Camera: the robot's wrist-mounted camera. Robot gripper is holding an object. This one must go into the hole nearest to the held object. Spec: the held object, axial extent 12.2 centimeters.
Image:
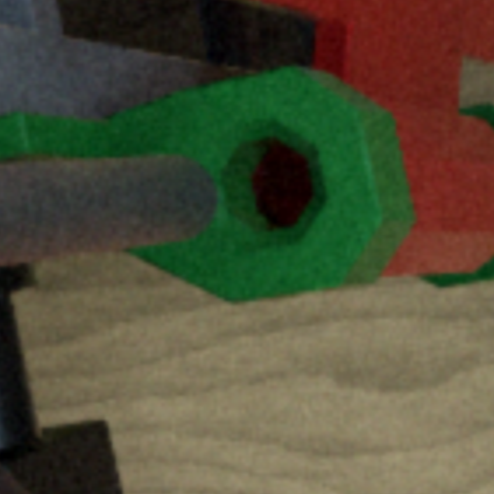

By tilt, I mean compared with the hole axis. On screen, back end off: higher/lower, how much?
Lower, 3°
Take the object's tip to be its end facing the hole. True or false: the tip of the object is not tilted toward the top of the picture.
False
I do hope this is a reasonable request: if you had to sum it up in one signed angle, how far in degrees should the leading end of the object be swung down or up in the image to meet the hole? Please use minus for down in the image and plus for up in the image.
-3°
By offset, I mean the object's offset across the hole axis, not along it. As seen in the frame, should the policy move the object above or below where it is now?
Above
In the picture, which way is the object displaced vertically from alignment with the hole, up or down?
Down
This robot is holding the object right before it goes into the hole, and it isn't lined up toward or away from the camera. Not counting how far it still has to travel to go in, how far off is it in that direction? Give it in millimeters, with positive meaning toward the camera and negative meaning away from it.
-3.2 mm
